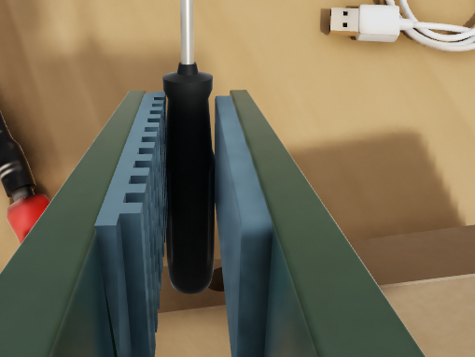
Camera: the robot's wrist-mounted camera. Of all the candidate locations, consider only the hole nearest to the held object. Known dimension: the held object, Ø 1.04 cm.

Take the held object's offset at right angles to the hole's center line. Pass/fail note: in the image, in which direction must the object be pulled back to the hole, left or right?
Right
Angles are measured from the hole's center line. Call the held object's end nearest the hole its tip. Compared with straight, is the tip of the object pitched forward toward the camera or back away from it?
The tip is pitched back away from the camera.
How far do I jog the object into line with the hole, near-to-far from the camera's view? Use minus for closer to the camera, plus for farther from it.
+10 mm
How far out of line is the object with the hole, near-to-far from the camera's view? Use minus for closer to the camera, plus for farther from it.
-10 mm
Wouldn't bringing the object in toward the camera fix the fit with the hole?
No
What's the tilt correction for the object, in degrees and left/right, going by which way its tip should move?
9° right
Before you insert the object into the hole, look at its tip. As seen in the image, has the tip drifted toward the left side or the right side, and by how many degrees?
The left side, 9 degrees
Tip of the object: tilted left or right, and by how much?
Left by 9°
